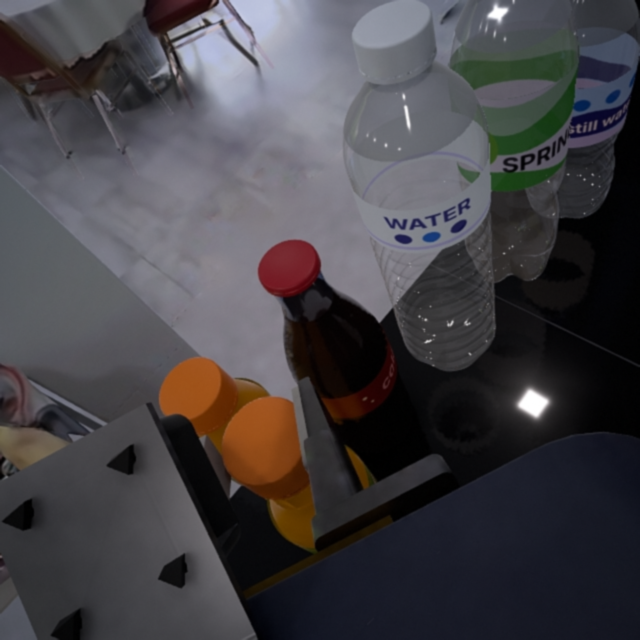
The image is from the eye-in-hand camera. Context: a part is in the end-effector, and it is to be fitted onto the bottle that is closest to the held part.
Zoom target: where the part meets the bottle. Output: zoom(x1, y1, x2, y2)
zoom(200, 400, 350, 550)
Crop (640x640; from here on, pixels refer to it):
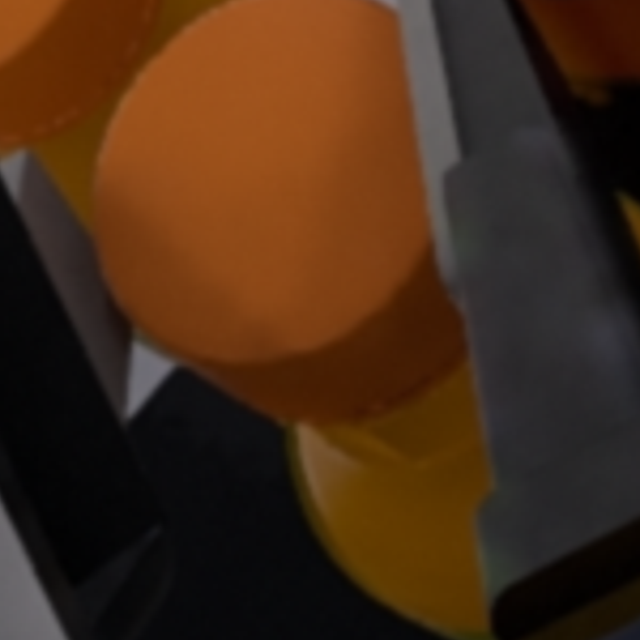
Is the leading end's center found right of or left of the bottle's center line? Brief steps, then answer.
Leading end at [348, 233], bottle at [369, 279]
Gap along the axis ≈ 13.6 mm
Pushed straight on, it lands at [401, 278]
Its miss has a component of 32.6 px right
Scale that way ≈ 10.35 px/mm
Offset = 32.6 / 10.35 = 3.1 mm
=> right
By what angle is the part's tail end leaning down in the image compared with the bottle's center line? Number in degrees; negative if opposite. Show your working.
Leading end at [348, 233]
10 mm back along its center line: [305, 195]
If it were straight, that would be at [305, 196]
The difference has a component of 0.3 px up in the image
At about 11.85 px/mm, that's 0.3 / 11.85 = 0.0 mm
Its tail end leans asin(0.0 / 10) = 0° that way
=> 0
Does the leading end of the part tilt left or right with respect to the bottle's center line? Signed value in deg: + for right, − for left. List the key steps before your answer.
Leading end at [348, 233]
10 mm back along its center line: [305, 195]
If it were straight, that would be at [305, 196]
The difference has a component of 0.5 px left
At about 11.37 px/mm, that's 0.5 / 11.37 = 0.0 mm
Its tail end leans asin(0.0 / 10) = 0° that way
=> 0
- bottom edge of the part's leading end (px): [340, 427]
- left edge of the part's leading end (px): [176, 250]
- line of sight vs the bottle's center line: 27°
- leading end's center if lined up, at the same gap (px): [314, 233]
